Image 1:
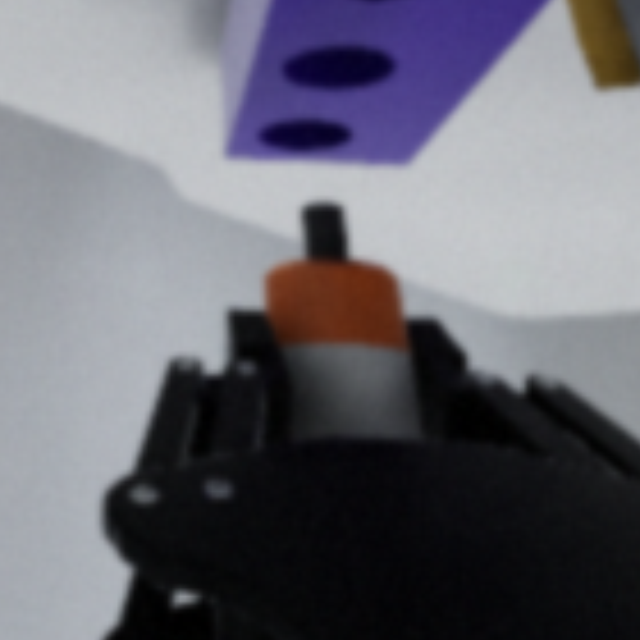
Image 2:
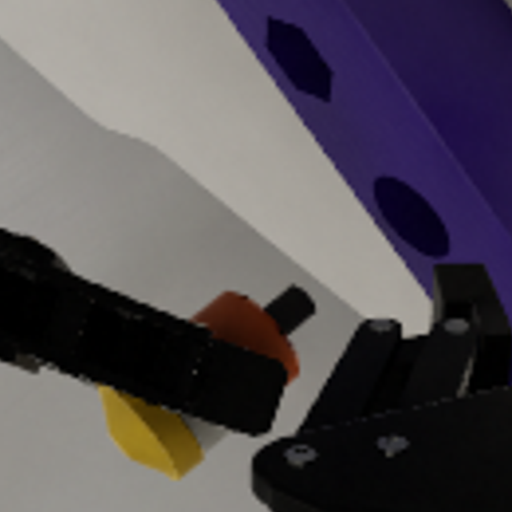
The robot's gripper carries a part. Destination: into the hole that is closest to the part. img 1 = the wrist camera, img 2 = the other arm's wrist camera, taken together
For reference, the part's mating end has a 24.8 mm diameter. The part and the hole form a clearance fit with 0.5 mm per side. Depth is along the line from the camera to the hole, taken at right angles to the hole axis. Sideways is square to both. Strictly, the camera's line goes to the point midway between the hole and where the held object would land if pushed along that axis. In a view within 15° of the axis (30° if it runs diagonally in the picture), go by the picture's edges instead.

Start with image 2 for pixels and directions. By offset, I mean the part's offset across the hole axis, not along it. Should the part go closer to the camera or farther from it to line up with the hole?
Closer
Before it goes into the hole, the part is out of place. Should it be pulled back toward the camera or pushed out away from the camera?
Pulled back
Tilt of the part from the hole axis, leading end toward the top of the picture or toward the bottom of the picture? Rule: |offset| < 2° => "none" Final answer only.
none
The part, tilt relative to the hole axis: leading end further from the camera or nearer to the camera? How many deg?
0°
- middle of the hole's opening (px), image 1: (338, 69)
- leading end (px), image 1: (322, 206)
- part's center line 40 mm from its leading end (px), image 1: (345, 425)
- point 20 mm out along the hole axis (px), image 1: (348, 153)
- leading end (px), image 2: (304, 298)
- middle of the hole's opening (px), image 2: (411, 217)
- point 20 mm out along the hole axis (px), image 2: (353, 268)
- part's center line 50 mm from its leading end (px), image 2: (143, 428)
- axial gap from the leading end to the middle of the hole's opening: 31.8 mm
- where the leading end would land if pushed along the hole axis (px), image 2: (396, 218)
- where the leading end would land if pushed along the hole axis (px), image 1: (307, 67)
